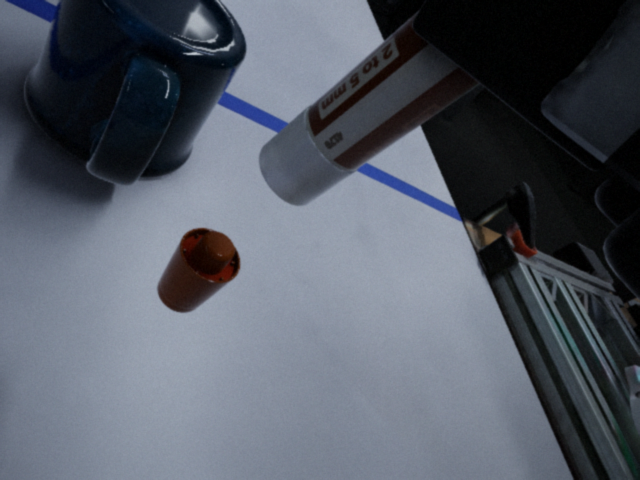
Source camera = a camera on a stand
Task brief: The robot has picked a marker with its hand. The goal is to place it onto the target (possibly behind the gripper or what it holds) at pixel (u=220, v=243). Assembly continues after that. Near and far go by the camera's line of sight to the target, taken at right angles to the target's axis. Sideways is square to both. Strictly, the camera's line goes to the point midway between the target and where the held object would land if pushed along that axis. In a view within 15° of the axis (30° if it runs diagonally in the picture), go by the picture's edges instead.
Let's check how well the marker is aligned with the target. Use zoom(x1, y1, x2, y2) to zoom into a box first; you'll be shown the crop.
zoom(120, 20, 430, 330)
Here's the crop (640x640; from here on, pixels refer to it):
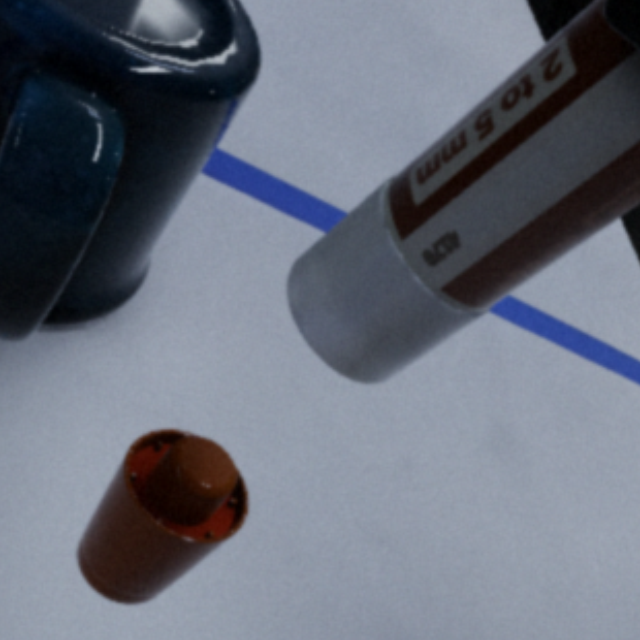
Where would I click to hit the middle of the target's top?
(207, 462)
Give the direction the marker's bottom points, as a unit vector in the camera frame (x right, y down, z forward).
[-0.68, 0.41, 0.61]
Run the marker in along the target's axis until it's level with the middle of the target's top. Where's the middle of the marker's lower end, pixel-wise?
(224, 460)
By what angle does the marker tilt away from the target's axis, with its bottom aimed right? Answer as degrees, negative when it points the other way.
-9
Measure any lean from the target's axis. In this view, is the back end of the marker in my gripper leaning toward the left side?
No
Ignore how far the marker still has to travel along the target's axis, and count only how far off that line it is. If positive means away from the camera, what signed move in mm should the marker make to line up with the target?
-2 mm
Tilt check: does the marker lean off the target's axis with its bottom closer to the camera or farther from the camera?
Farther
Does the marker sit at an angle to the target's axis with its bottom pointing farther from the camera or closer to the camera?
Farther
